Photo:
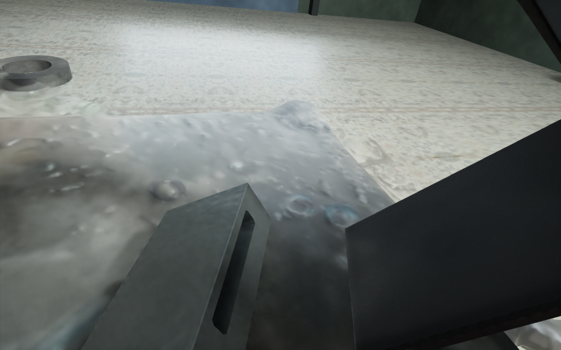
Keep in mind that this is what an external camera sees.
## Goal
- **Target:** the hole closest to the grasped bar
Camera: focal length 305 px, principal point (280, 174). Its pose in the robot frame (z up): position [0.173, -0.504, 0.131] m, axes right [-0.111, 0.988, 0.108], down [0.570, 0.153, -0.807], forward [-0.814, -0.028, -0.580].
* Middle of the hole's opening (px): (237, 262)
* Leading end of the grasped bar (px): (351, 285)
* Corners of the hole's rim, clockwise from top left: (246, 208), (255, 221), (225, 337), (211, 322)
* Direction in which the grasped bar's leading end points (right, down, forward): [-0.74, 0.50, 0.45]
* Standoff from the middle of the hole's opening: 35 mm
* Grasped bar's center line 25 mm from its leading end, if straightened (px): (445, 267)
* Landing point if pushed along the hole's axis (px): (246, 305)
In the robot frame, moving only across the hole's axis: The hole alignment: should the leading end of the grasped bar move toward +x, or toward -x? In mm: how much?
-x, 10 mm
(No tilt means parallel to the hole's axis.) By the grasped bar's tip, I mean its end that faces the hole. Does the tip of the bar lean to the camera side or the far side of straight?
It leans to the far side, by 11.7°.
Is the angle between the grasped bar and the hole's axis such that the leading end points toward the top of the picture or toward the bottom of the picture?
Down
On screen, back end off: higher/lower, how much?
Higher, 10.3°
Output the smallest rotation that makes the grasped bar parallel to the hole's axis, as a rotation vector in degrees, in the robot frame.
[-16, 0, 0]
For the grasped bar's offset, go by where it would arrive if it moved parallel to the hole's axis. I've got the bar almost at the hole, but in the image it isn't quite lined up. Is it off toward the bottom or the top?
bottom
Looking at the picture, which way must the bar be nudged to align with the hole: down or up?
Up
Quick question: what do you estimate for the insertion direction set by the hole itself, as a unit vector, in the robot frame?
[0.00, -0.84, -0.54]
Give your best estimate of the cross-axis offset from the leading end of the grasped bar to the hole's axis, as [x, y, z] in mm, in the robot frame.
[-10.0, -5.3, 8.2]
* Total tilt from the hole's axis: 15.6 degrees
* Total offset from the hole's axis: 14 mm
